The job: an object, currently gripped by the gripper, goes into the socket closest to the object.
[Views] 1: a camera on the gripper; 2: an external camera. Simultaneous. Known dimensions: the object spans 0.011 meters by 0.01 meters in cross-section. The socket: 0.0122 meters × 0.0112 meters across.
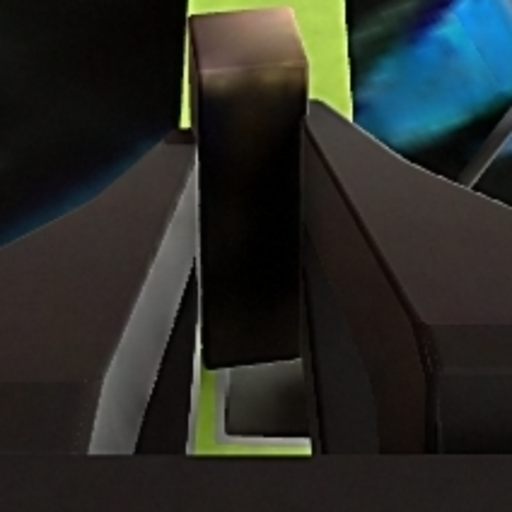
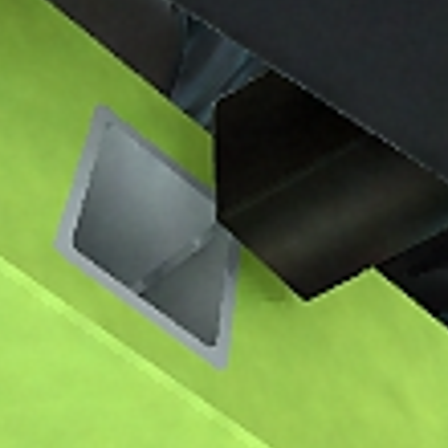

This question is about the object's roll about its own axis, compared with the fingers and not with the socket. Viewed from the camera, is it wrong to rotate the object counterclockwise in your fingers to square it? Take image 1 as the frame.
Yes
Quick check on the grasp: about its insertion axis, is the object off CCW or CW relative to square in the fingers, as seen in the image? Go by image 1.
CCW
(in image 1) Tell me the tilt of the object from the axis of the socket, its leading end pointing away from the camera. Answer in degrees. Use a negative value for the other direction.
-10
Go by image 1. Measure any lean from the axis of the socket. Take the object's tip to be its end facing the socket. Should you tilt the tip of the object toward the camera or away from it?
away
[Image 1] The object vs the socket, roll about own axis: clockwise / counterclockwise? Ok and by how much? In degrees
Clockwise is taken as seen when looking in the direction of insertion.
counterclockwise, 9 degrees
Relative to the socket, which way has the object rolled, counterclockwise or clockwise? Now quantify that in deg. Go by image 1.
counterclockwise, 9 degrees
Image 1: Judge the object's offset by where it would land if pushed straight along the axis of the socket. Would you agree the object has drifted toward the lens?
No
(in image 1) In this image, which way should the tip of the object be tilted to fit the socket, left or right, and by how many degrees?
Left, 2 degrees
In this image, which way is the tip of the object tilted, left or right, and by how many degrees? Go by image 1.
Right, 2 degrees
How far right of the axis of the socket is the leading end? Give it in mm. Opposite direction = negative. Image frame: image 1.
-4.0
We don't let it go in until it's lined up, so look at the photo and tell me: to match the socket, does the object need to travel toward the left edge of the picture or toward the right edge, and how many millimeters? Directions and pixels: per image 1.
Toward the right edge, 4.0 mm
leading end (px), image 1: (247, 331)
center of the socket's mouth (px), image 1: (280, 388)
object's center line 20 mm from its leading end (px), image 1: (247, 193)
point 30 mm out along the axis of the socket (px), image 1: (292, 217)
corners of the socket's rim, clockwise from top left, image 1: (226, 340), (333, 343), (338, 439), (224, 436)
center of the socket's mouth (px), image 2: (159, 230)
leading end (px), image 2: (255, 203)
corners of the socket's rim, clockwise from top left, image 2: (106, 118), (232, 218), (215, 352), (70, 246)
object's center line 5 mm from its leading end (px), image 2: (320, 167)
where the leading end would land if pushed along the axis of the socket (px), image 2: (217, 232)
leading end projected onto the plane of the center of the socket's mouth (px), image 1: (246, 349)
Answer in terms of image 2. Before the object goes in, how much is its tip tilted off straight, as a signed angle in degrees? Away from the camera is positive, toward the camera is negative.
-6°
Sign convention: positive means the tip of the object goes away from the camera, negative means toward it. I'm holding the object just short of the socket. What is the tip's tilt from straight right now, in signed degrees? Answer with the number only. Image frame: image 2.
-6
